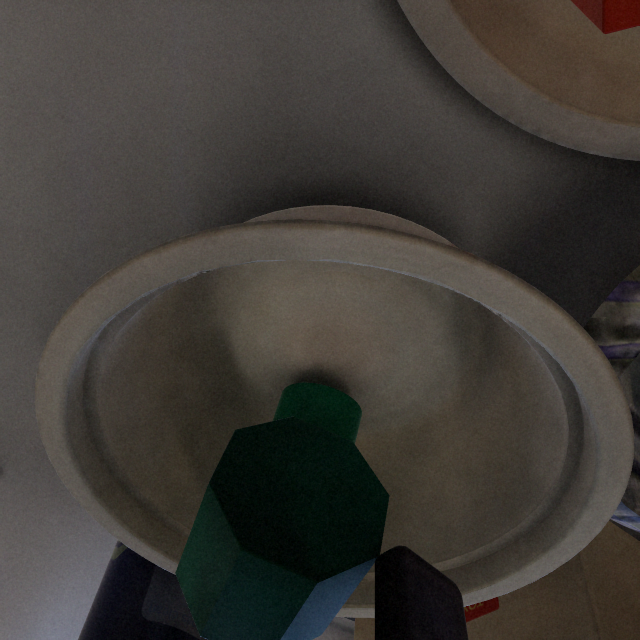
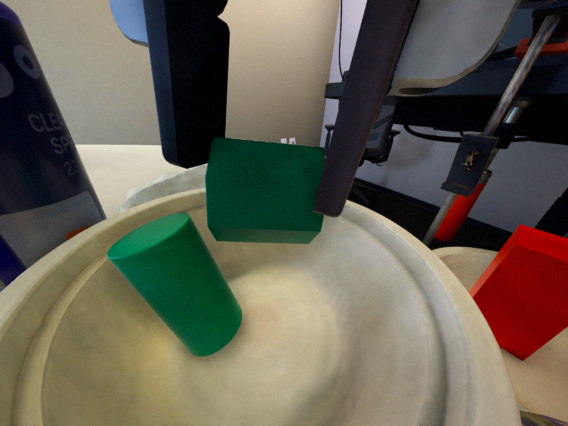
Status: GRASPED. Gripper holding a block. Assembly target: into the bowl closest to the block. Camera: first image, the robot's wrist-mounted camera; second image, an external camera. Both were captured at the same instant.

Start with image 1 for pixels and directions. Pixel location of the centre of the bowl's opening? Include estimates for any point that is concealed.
(320, 477)
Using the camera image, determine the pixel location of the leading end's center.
(299, 474)
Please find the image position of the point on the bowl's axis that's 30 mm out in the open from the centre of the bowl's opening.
(307, 584)
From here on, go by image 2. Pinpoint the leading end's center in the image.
(264, 233)
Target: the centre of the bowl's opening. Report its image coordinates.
(258, 248)
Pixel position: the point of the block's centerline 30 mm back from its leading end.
(268, 165)
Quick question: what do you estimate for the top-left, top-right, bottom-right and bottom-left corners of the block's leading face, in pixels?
(224, 223), (301, 226), (310, 246), (215, 243)
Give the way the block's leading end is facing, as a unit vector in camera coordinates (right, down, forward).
[-0.09, 0.93, 0.34]
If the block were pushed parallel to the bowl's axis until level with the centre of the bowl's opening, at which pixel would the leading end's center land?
(263, 239)
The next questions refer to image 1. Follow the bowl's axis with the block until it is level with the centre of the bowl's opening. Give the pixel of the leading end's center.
(301, 465)
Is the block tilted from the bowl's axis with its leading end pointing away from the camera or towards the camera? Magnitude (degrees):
away, 4.7°
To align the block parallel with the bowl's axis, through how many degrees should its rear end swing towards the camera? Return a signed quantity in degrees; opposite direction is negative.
-4.7
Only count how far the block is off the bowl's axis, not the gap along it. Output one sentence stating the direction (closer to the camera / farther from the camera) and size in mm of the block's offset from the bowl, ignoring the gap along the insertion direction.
The block is 4 mm closer to the camera.
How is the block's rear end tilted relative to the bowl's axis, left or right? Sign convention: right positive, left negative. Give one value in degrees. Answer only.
-7.4
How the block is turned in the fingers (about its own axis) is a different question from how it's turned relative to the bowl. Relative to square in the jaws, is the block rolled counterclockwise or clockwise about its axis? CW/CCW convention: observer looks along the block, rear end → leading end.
counterclockwise
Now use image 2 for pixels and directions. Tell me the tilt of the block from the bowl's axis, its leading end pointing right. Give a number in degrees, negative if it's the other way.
-2.9
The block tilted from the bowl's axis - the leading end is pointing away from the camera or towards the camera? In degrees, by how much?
towards, 8.3°
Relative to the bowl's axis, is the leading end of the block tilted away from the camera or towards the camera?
towards
